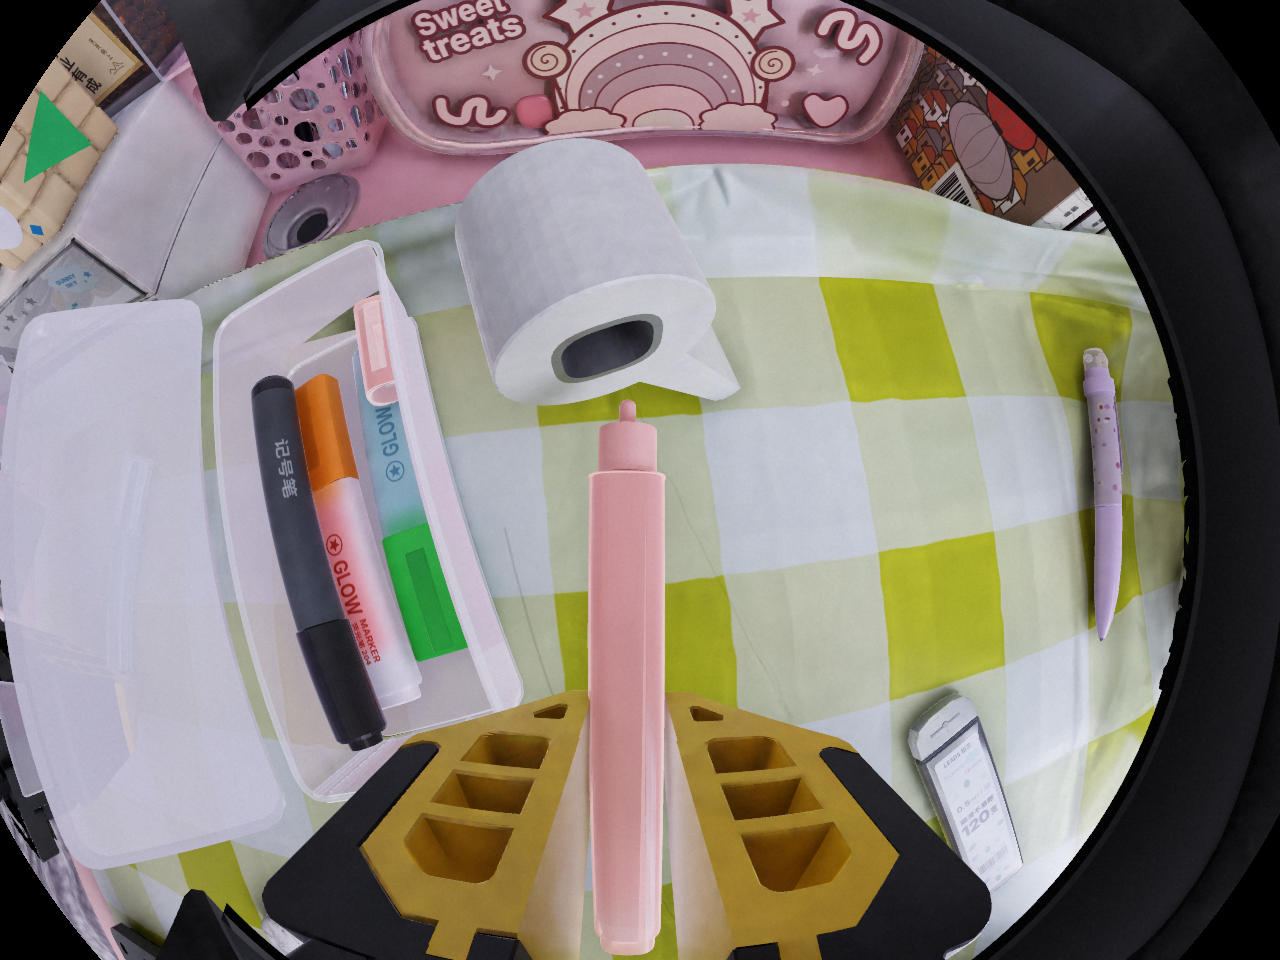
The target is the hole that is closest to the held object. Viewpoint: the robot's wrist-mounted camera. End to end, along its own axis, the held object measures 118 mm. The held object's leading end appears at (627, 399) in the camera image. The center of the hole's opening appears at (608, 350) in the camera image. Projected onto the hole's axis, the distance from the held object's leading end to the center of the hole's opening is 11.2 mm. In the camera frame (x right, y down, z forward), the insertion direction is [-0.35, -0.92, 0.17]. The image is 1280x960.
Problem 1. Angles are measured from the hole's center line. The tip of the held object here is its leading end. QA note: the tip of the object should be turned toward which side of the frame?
Left
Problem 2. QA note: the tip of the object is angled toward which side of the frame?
Right
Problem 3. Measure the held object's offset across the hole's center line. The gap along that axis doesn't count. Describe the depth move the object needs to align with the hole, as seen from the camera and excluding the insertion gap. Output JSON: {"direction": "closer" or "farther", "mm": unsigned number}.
{"direction": "closer", "mm": 1.0}
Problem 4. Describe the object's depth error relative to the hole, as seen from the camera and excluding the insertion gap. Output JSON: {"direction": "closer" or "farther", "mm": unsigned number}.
{"direction": "farther", "mm": 1.0}
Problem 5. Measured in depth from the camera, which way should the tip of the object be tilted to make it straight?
Toward the camera
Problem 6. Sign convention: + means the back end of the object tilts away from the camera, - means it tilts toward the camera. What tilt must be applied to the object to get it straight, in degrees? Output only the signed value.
+3
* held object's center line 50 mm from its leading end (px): (626, 658)
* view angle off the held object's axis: 69 degrees
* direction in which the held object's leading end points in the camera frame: [0.00, -0.98, 0.20]
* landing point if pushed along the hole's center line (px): (609, 352)
